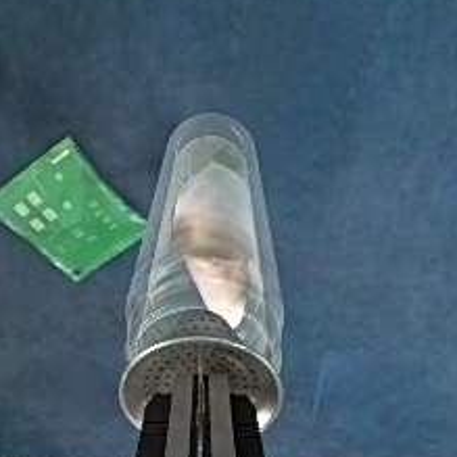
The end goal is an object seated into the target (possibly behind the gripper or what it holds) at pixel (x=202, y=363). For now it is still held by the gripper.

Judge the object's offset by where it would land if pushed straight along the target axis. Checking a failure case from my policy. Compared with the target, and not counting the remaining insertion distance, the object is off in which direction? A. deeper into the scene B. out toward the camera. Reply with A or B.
B
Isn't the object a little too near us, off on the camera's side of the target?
Yes
